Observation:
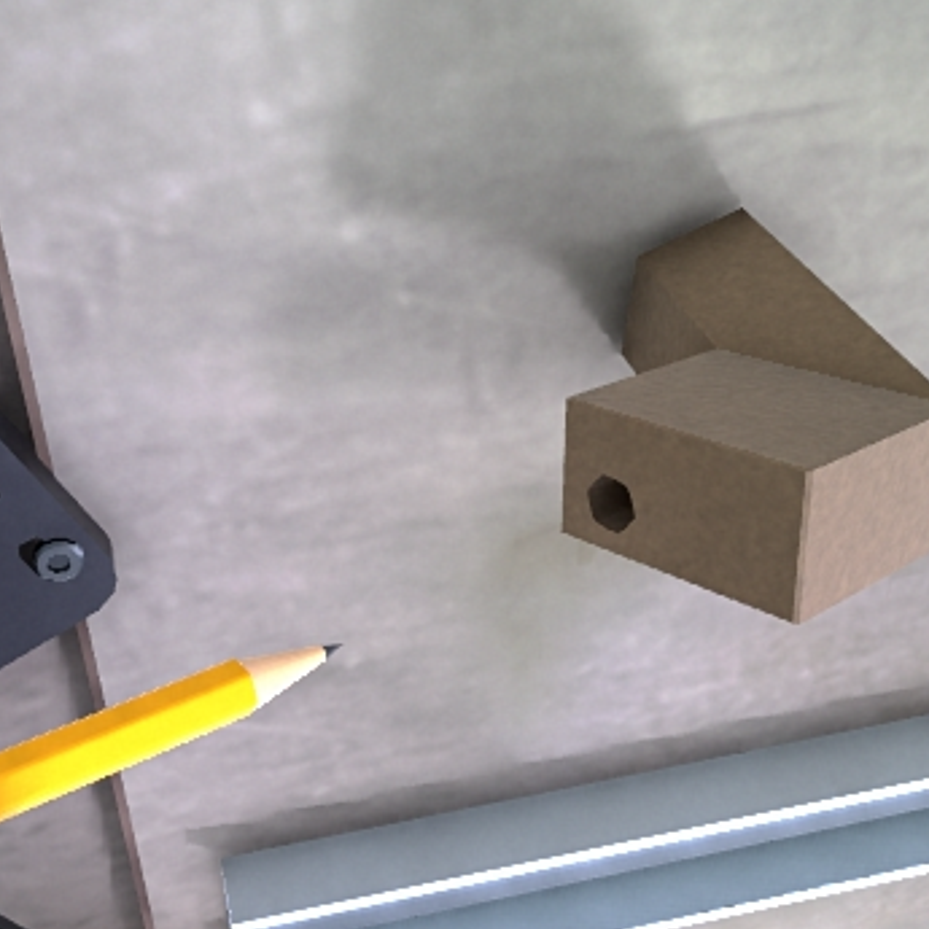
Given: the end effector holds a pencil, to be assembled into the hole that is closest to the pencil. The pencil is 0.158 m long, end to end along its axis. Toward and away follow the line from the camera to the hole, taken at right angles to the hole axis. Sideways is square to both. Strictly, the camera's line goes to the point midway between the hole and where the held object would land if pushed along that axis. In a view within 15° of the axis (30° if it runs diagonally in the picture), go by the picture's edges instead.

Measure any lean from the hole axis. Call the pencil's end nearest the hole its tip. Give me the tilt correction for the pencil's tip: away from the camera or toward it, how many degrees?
Away from the camera, 2.3°

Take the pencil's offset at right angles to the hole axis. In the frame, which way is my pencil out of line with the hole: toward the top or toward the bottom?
bottom

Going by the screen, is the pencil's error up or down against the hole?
The error is down on the screen.

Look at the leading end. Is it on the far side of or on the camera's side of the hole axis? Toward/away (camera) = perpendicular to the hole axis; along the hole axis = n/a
far side

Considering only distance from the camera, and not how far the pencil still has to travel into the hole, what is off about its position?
It is too far from the camera
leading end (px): [342, 644]
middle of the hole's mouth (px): [610, 504]
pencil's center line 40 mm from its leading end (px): [66, 759]
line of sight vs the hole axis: 43.1°
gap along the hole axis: 51 mm
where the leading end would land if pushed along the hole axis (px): [600, 535]
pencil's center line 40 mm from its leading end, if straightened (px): [71, 758]
